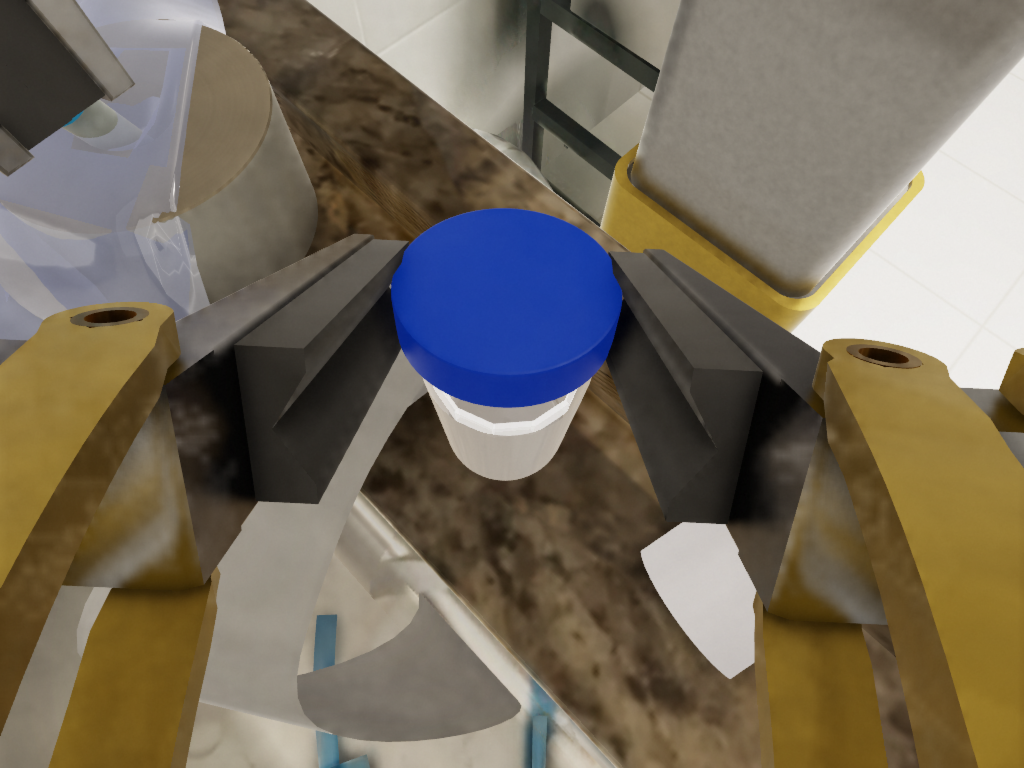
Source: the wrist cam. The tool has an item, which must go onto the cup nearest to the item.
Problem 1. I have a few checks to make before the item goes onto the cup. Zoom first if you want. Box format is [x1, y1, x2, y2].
[300, 190, 660, 550]
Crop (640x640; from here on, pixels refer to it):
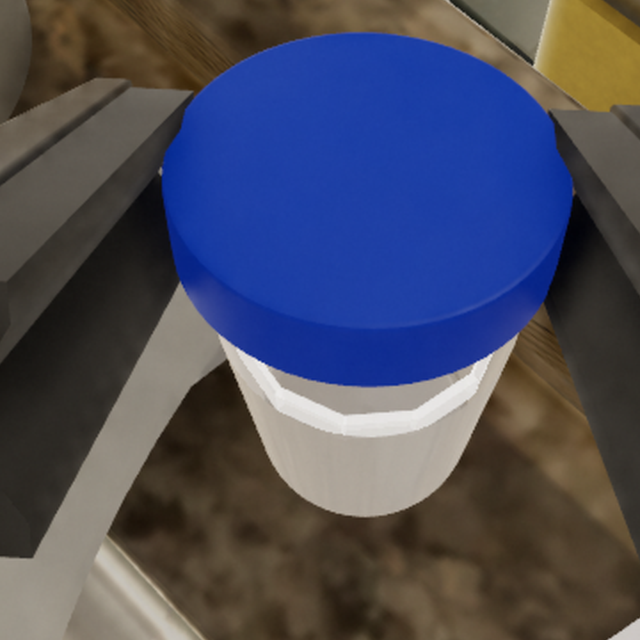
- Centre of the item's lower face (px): [366, 224]
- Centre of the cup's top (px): [368, 294]
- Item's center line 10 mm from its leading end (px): [368, 164]
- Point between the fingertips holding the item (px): [367, 179]
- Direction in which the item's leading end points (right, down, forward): [-0.04, 0.57, 0.82]
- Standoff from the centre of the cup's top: 26 mm
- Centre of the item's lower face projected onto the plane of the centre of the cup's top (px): [364, 315]
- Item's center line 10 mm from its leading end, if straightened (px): [367, 180]

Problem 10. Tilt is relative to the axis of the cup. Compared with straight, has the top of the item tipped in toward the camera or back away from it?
It has tipped 12 degrees back away from the camera.

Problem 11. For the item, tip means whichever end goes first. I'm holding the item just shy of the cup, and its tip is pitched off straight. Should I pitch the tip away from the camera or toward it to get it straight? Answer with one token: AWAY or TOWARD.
AWAY

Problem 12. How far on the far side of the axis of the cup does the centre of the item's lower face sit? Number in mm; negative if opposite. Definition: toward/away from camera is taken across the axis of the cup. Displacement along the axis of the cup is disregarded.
-3

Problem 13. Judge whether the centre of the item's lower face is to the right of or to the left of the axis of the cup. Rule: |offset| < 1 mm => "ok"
ok

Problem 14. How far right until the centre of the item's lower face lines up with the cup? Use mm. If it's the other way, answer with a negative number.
1

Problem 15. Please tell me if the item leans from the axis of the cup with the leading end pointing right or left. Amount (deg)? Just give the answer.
Left, 1 degree
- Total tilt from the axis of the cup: 12 degrees
